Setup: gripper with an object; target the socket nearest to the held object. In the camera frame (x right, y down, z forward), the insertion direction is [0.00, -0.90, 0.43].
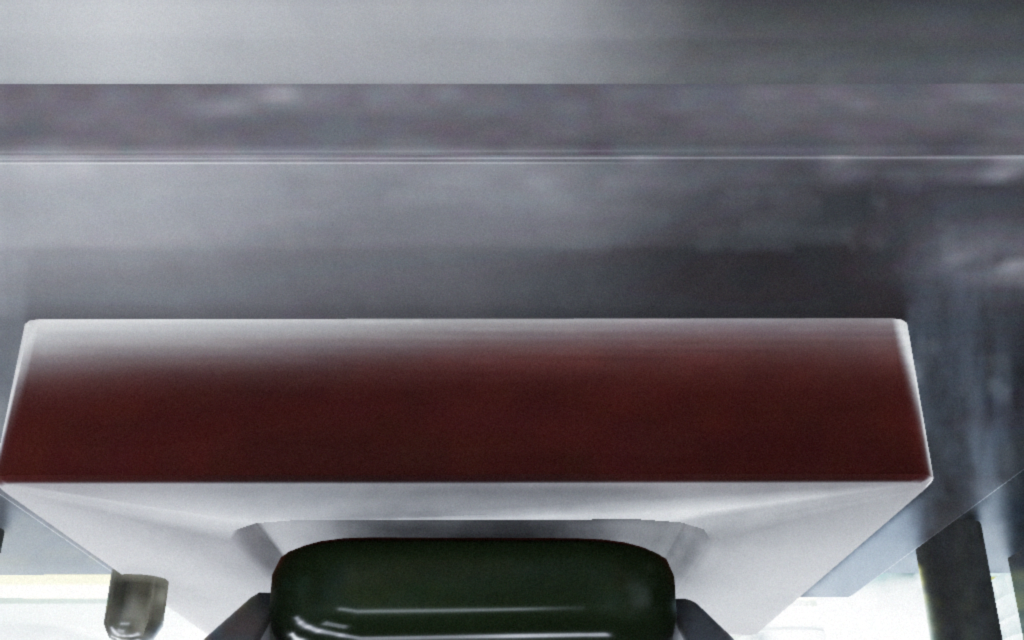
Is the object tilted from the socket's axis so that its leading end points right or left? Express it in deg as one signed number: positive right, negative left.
0
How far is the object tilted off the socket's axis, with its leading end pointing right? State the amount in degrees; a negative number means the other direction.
0
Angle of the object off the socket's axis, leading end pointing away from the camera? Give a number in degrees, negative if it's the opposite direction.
-1
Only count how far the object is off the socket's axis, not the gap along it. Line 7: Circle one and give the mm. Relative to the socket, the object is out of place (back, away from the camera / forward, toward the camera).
Forward, toward the camera, 6.2 mm
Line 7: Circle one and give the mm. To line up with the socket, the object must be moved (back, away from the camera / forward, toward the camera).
Back, away from the camera, 6.2 mm
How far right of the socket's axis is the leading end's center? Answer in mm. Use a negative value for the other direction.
+0.2
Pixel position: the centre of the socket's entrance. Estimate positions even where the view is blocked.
(475, 580)
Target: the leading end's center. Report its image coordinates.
(477, 582)
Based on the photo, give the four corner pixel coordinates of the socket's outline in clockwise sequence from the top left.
(211, 520), (723, 519), (657, 621), (304, 622)
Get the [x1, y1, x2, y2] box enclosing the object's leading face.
[260, 532, 682, 618]
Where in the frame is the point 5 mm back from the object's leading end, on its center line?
(477, 629)
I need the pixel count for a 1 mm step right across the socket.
8.7
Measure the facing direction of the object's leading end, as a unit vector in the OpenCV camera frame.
[0.00, -0.91, 0.42]
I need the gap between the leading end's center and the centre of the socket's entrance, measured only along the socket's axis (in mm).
1.6
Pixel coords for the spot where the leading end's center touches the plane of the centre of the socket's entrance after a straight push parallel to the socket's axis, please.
(477, 567)
